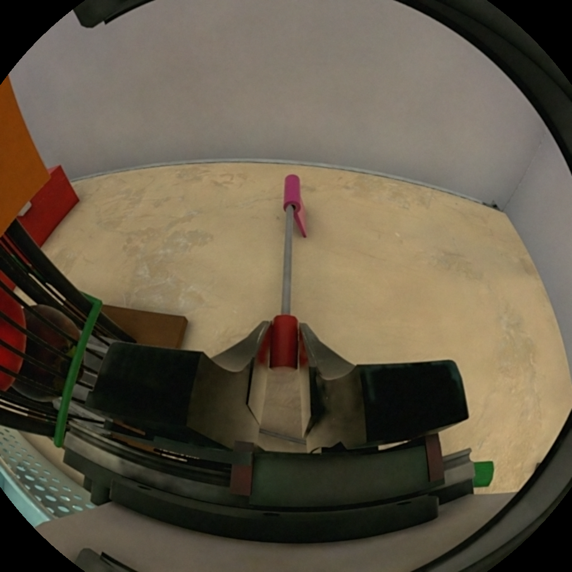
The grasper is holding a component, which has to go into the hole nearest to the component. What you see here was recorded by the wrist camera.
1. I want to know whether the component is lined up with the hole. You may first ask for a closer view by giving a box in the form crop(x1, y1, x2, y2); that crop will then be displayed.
crop(240, 140, 340, 240)
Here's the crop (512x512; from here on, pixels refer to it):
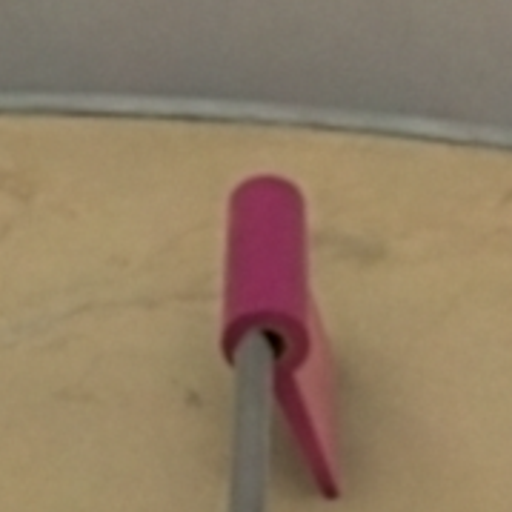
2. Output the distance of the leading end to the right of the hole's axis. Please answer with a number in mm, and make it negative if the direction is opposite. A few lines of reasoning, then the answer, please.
Leading end at x=254, y=332, hole at x=265, y=345
Gap along the axis ≈ 1.4 mm
Pushed straight in, it lands at x=254, y=328
Its miss has a component of 11.6 px to the left
Scale that way ≈ 5.32 px/mm
Offset = 11.6 / 5.32 = 2.2 mm
=> -2.2
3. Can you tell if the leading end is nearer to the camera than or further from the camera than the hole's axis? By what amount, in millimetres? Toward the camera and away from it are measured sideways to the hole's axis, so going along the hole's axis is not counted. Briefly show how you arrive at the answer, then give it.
Leading end at x=254, y=332, hole at x=265, y=345
Gap along the axis ≈ 1.4 mm
Pushed straight in, it lands at x=254, y=328
Its miss has a component of 17.0 px nearer to the camera
Scale that way ≈ 4.17 px/mm
Offset = 17.0 / 4.17 = 4.1 mm
=> nearer, 4.1 mm
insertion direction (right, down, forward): [0.02, -0.83, 0.56]
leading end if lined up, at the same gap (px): x=265, y=350
